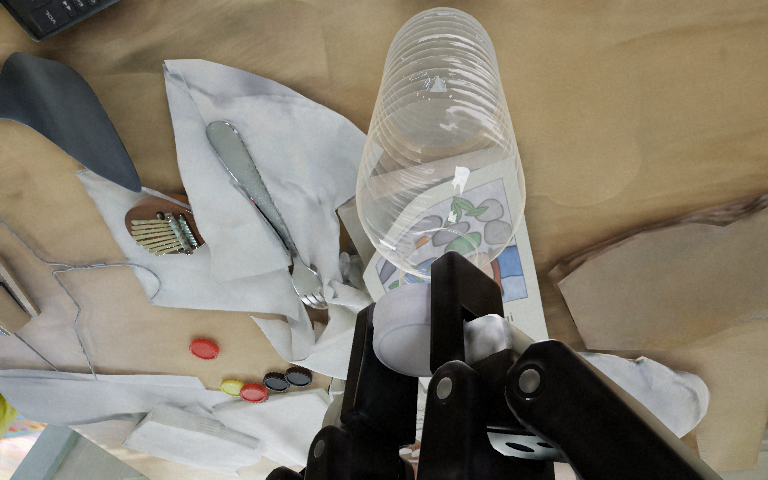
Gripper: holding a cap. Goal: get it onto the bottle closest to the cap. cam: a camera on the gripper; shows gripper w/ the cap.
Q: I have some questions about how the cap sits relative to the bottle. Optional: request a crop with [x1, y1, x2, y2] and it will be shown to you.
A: [340, 210, 530, 400]
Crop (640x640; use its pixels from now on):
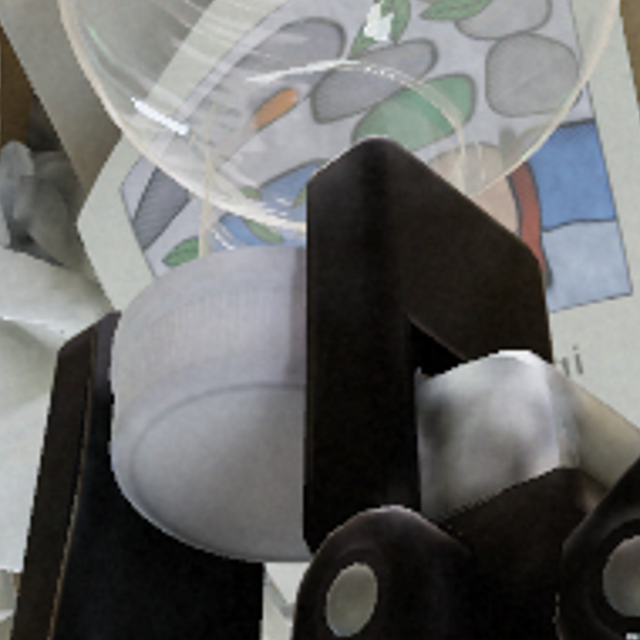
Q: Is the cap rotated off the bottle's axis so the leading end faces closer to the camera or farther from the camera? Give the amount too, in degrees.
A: Closer, 1°
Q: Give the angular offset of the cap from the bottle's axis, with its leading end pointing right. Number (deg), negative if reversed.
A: -1
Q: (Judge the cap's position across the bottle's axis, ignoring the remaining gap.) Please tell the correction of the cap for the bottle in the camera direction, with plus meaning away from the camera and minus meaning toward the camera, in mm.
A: -2.7 mm
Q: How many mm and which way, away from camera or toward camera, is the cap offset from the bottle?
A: 2.7 mm away from the camera.
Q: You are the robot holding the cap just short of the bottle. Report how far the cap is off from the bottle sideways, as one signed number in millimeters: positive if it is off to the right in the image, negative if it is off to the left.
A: -4.3 mm
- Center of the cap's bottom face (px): (279, 358)
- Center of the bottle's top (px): (332, 185)
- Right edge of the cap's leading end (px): (448, 363)
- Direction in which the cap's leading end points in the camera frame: [0.08, -0.66, 0.75]
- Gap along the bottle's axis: 18.7 mm
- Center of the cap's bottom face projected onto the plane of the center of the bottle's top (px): (285, 204)
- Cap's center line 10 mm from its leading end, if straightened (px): (275, 455)
